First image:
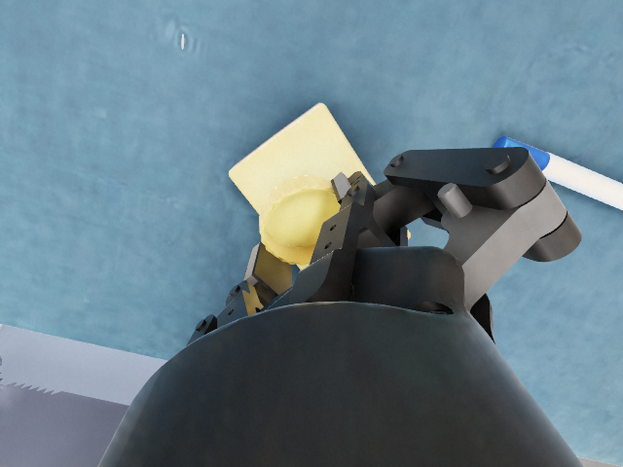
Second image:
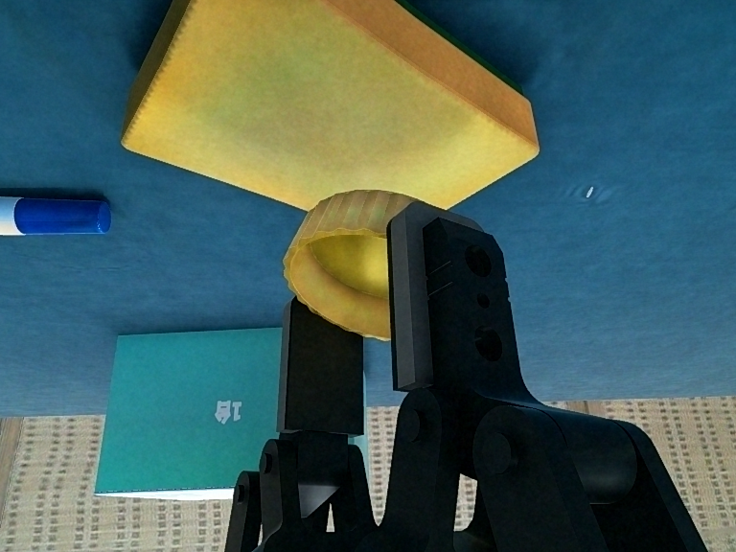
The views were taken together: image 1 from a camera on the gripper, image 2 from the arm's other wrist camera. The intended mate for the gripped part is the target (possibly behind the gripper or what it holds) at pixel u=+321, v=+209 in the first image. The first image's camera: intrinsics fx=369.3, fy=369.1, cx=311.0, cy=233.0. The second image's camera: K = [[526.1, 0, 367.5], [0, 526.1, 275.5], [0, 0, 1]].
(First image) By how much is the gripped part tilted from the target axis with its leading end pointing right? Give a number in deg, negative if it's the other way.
-10

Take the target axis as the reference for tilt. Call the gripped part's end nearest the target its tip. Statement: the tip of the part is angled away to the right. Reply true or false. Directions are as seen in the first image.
false

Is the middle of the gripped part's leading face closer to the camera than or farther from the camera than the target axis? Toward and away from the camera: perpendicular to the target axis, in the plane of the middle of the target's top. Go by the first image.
closer

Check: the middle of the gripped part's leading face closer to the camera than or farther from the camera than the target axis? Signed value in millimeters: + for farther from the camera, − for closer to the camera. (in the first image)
-8.1

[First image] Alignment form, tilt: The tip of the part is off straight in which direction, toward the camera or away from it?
The tip is off straight by 16° toward the camera.

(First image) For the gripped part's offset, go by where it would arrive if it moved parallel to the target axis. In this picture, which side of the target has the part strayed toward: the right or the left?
It has strayed toward the left.

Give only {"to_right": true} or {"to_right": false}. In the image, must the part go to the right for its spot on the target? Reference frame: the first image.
{"to_right": true}
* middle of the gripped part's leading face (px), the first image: (303, 213)
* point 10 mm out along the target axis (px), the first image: (322, 214)
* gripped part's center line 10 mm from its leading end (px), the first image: (307, 224)
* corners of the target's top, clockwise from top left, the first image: (221, 176), (322, 100), (414, 239), (320, 298)
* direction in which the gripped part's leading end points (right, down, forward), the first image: [-0.22, -0.58, 0.79]
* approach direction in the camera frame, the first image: [-0.02, -0.36, 0.93]
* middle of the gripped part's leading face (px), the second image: (387, 249)
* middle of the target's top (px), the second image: (338, 146)
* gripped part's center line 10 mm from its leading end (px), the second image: (379, 279)
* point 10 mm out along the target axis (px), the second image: (338, 177)
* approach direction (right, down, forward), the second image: [-0.03, -0.91, 0.41]
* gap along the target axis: 29.9 mm
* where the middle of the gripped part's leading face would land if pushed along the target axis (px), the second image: (382, 154)
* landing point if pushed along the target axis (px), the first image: (303, 197)

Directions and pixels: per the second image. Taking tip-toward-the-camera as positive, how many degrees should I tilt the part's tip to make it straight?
11 degrees

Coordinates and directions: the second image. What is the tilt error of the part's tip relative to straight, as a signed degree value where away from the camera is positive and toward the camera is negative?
+11°
